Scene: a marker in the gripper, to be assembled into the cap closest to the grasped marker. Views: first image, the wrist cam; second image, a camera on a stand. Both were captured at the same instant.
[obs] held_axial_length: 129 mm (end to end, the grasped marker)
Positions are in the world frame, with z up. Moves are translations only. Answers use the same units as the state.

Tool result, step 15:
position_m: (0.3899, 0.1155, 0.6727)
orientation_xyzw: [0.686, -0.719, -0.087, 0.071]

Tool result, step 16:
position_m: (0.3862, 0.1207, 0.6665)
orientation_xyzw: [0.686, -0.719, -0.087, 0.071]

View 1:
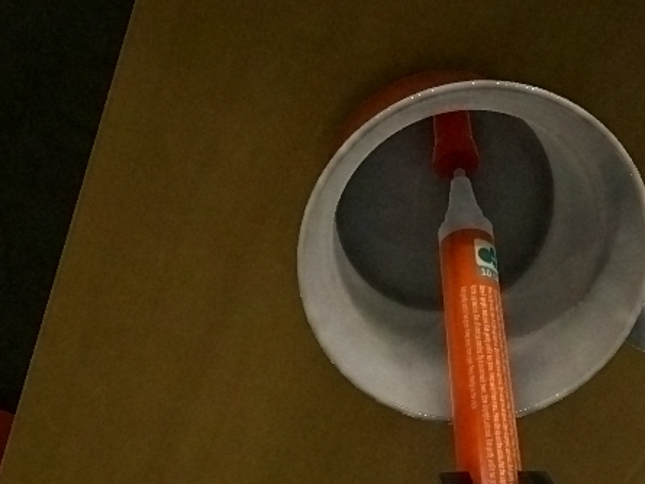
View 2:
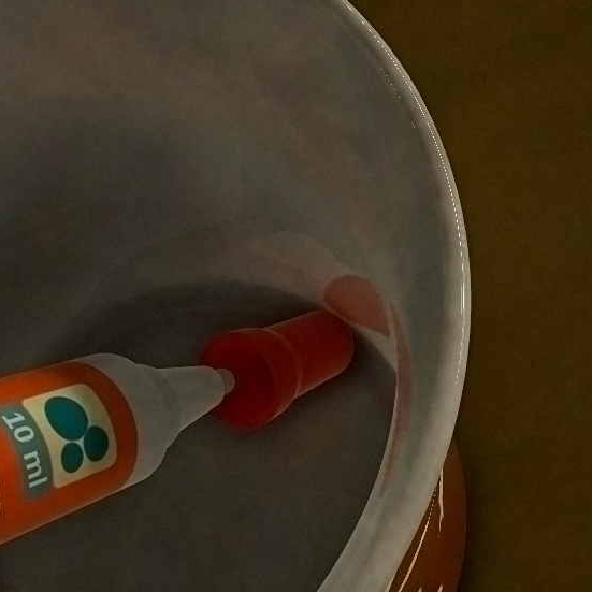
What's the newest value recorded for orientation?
[0.686, -0.719, -0.087, 0.071]
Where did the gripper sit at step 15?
(0.3899, 0.1155, 0.6727)
